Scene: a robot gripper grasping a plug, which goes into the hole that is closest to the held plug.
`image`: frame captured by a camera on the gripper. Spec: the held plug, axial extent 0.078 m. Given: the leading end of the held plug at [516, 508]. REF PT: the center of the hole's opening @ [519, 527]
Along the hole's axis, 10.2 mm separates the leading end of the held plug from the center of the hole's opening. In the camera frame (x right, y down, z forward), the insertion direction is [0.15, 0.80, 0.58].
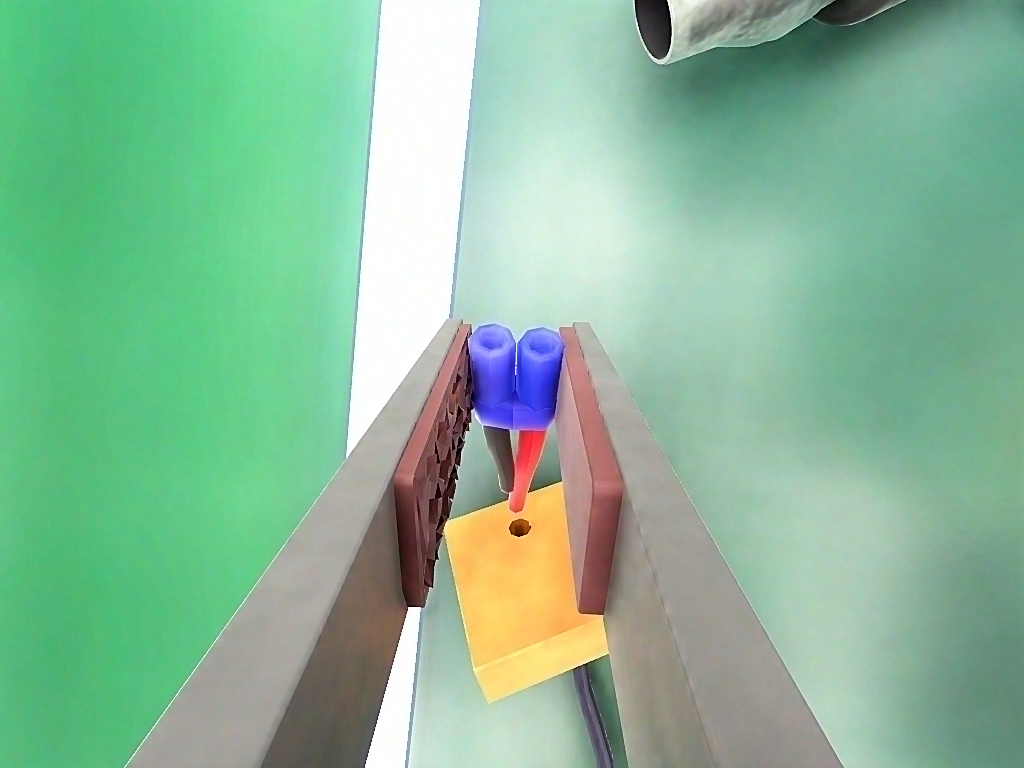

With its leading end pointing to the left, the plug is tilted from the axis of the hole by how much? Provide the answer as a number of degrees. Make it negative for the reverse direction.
+6
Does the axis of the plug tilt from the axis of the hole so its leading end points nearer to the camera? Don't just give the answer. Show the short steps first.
Leading end at [516, 508]
50 mm back along its center line: [519, 424]
If it were straight, that would be at [487, 383]
The difference has a component of 38.3 px nearer to the camera
At about 2.5 px/mm, that's 38.3 / 2.5 = 15.3 mm
Its back end leans asin(15.3 / 50) = 18° that way, so its leading end points further from the camera
Answer: no
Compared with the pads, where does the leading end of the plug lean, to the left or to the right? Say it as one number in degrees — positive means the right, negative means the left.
0
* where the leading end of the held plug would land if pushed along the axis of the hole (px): [520, 528]
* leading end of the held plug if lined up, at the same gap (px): [515, 507]
